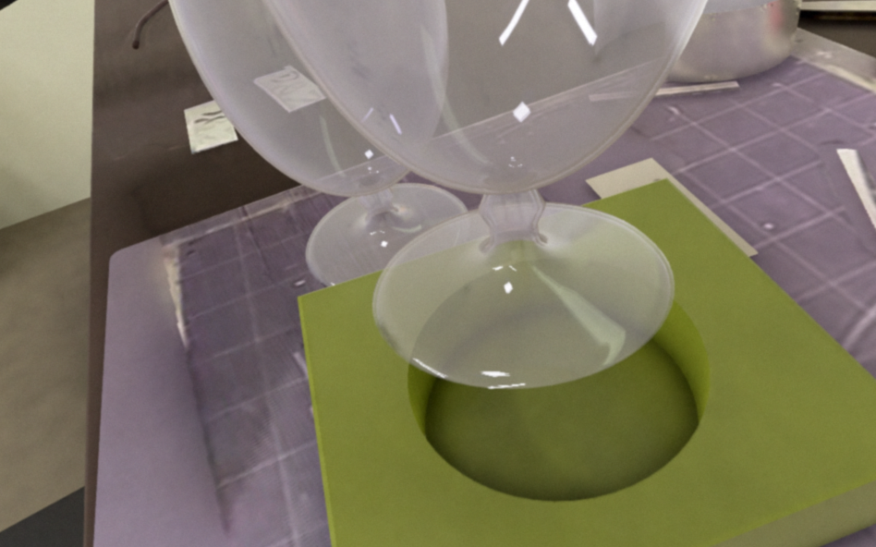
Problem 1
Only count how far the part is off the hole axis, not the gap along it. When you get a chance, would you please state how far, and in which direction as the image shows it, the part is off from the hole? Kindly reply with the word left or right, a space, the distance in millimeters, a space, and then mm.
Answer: left 5.8 mm
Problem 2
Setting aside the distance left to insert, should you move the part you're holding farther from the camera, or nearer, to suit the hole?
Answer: Nearer
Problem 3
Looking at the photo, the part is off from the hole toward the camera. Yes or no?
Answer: No
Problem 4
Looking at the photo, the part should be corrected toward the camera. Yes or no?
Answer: Yes
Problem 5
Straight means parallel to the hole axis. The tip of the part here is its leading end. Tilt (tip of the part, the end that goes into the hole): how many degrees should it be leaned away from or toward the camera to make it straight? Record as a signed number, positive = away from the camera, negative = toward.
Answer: 8°
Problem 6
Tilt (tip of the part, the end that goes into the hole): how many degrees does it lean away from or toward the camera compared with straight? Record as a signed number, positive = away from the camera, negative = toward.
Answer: -8°
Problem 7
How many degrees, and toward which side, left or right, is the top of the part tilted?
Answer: 2 degrees, right
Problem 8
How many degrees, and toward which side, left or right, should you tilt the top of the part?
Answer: 2 degrees, left
